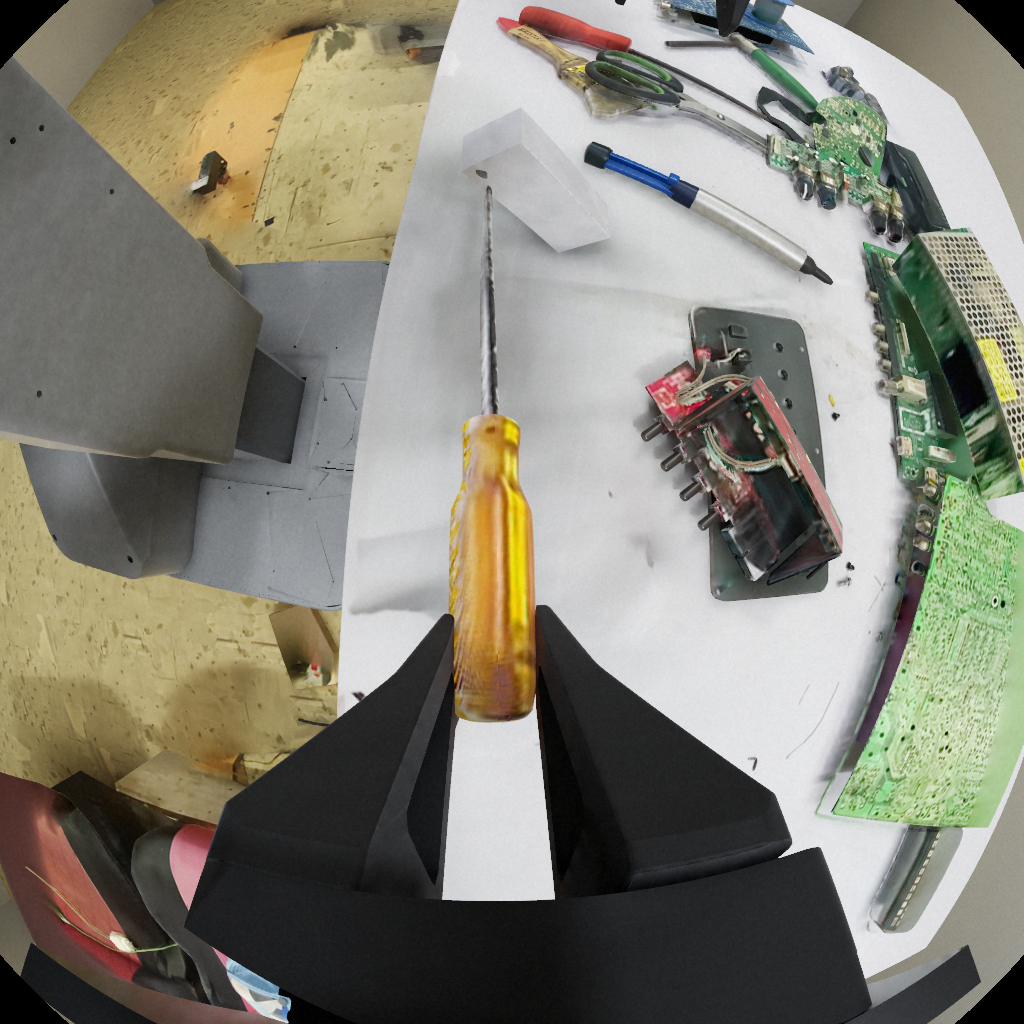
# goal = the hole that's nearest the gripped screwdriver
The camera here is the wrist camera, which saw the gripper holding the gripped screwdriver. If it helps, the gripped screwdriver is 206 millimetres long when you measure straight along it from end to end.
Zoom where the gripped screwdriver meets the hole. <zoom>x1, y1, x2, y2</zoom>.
<zoom>440, 150, 540, 250</zoom>
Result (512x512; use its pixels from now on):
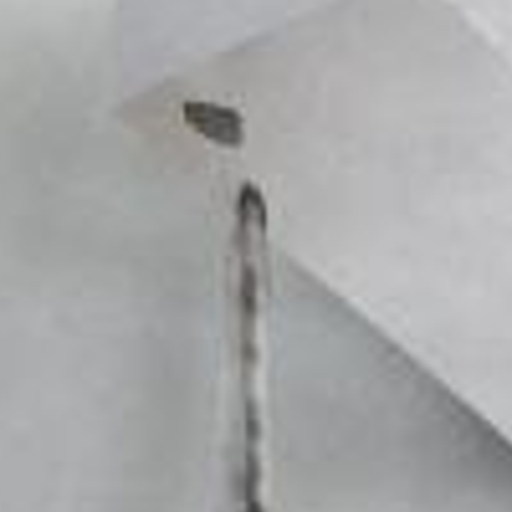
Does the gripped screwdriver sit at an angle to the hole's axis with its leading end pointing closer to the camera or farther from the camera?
farther
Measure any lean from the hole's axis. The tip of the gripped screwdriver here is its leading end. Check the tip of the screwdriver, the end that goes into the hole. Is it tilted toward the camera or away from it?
Away from it
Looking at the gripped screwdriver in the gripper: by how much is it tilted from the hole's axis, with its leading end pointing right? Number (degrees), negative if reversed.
0
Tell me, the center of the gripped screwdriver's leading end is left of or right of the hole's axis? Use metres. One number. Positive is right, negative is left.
0.0033
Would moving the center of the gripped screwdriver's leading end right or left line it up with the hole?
left
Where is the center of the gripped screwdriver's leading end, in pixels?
(251, 189)
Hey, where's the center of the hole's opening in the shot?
(217, 122)
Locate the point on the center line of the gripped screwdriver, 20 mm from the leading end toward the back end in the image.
(248, 309)
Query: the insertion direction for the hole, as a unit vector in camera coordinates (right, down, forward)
[0.01, -1.00, 0.03]
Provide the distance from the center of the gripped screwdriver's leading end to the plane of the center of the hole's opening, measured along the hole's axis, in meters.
0.0087
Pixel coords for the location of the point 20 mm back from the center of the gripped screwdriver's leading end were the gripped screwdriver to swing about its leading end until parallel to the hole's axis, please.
(245, 357)
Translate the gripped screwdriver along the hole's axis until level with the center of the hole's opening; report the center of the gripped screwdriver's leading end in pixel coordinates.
(254, 121)
